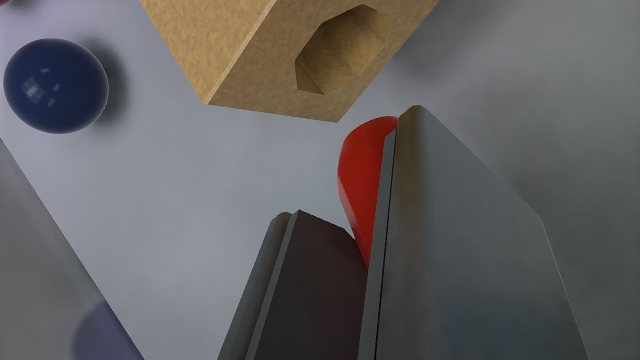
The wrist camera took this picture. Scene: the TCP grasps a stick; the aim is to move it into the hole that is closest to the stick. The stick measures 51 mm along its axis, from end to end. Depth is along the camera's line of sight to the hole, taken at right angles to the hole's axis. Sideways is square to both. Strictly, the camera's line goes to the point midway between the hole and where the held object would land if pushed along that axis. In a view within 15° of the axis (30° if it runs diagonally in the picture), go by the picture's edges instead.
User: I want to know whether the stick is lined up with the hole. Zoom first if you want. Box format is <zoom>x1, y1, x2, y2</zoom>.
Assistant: <zoom>220, 0, 450, 230</zoom>
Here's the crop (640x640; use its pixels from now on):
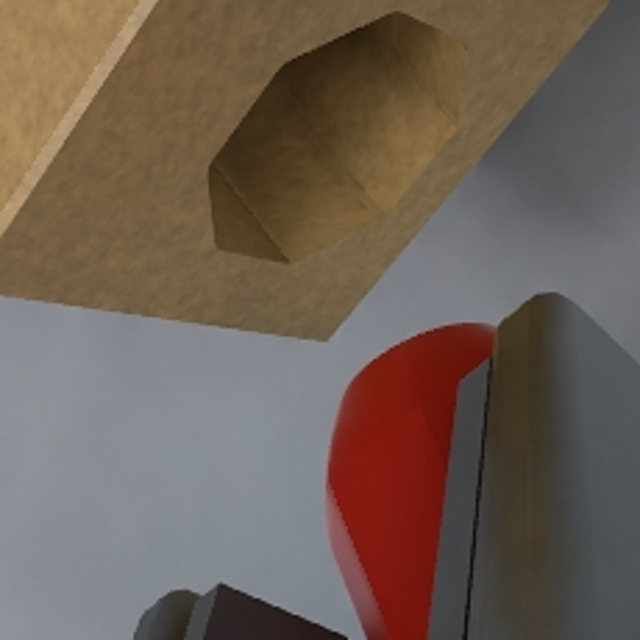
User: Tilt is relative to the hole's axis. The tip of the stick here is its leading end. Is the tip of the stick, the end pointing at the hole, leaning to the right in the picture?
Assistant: Yes
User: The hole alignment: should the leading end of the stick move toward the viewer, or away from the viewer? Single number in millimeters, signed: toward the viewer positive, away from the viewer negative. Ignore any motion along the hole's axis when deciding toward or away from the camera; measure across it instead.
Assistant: 2.4
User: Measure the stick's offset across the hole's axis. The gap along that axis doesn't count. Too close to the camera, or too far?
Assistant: Too far.
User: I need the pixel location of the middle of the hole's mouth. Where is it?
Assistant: (339, 147)
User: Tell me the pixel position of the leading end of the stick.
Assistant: (425, 378)
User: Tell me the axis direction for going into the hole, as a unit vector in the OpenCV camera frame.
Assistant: [-0.52, -0.75, 0.42]
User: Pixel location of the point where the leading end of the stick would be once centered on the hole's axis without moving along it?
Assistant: (477, 313)
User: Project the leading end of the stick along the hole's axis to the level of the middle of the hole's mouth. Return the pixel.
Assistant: (295, 212)
